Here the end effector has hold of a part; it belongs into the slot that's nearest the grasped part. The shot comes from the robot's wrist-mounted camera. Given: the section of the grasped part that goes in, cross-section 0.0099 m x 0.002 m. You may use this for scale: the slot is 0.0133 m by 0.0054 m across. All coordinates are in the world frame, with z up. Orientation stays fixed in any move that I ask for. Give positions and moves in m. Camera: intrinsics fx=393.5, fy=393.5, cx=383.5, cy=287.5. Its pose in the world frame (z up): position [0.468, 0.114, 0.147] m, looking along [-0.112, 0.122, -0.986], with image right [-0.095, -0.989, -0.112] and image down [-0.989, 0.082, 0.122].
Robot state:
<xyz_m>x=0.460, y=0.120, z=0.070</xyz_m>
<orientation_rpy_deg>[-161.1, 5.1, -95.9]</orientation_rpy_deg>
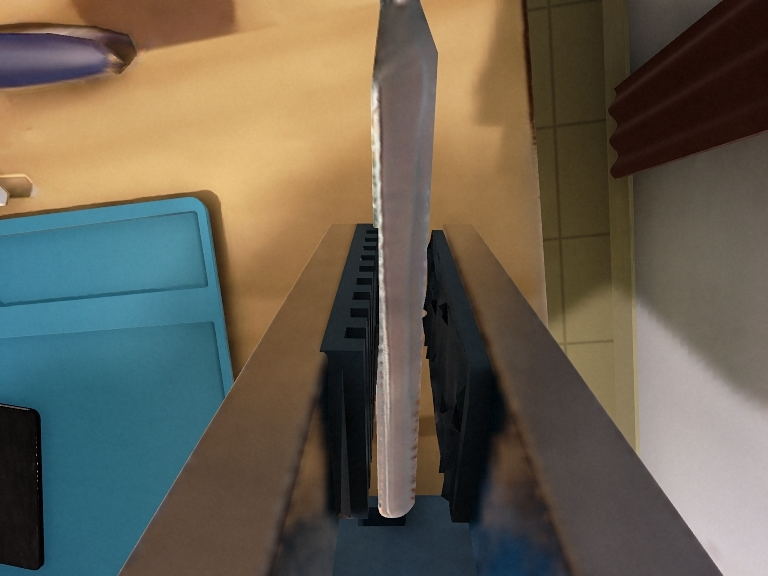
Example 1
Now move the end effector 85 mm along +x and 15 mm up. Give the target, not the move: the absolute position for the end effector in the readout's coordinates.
x=0.545, y=0.120, z=0.085

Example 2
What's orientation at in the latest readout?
[-161.1, 5.1, -95.9]
